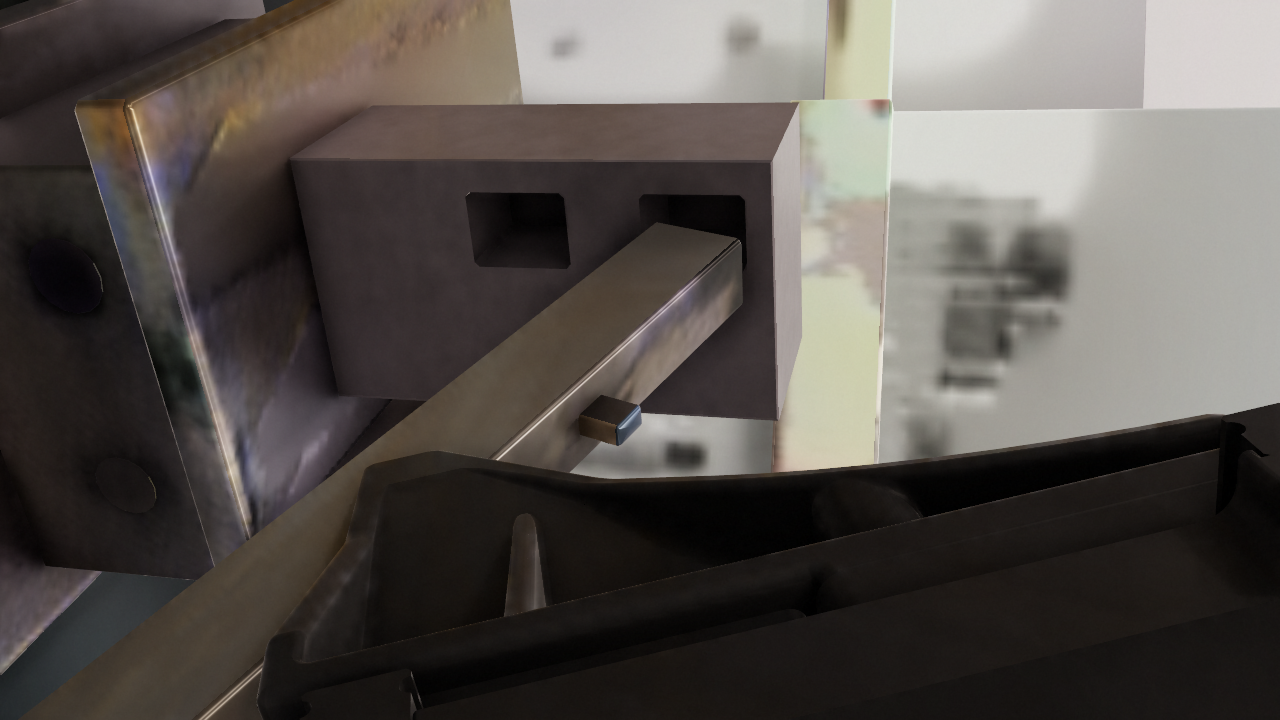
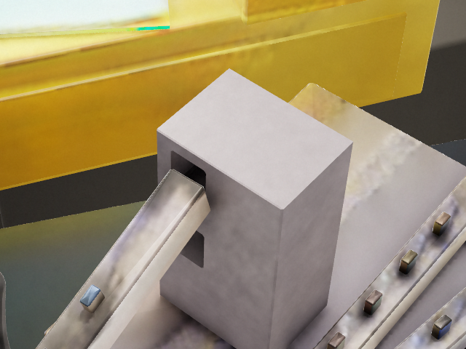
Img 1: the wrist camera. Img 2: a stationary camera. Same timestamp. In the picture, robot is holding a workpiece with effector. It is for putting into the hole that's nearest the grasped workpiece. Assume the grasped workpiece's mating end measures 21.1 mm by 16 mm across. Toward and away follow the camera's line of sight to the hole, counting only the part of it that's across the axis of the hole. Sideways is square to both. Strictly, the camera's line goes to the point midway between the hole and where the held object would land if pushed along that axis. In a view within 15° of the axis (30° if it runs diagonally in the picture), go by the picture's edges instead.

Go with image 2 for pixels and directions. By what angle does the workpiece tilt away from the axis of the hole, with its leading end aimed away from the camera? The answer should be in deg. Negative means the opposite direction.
-14

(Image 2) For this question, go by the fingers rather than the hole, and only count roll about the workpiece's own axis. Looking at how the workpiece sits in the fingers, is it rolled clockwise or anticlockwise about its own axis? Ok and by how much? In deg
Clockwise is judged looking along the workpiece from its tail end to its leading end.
Clockwise, 7°

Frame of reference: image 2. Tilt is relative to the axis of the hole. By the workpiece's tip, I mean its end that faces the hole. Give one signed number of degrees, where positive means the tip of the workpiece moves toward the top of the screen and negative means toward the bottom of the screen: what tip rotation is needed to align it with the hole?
-11

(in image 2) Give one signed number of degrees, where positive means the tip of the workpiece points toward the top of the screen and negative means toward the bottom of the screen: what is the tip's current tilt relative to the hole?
11

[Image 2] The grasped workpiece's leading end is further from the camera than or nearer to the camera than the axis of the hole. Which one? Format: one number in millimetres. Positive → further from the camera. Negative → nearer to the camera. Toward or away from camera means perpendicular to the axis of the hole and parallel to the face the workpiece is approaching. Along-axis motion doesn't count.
-4.0

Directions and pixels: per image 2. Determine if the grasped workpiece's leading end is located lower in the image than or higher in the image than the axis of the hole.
Lower

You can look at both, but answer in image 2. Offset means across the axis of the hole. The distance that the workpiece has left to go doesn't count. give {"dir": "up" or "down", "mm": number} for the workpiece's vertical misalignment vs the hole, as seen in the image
{"dir": "down", "mm": 3.5}

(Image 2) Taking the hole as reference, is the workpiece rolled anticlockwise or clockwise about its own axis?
Clockwise
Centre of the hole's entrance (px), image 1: [693, 234]
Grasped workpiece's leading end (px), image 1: [699, 262]
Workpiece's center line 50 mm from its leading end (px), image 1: [569, 376]
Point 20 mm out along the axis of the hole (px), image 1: [673, 270]
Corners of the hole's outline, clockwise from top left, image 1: [638, 194], [744, 195], [747, 273], [644, 271]
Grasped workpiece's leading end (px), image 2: [192, 188]
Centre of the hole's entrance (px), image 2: [188, 179]
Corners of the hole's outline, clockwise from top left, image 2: [170, 149], [206, 171], [205, 209], [171, 187]
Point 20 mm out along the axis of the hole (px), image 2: [153, 210]
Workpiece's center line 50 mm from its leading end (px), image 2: [115, 292]
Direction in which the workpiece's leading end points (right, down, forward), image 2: [0.56, -0.77, 0.30]
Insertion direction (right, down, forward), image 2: [0.63, -0.57, 0.52]
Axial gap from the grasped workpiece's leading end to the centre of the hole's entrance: 3.5 mm
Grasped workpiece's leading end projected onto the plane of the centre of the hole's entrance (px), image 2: [197, 183]
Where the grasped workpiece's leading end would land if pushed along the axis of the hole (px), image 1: [702, 256]

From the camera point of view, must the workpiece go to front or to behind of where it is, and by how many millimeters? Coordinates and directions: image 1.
To front, 3.5 mm

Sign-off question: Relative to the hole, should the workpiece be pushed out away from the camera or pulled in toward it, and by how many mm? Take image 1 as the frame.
In toward the camera, 3.5 mm
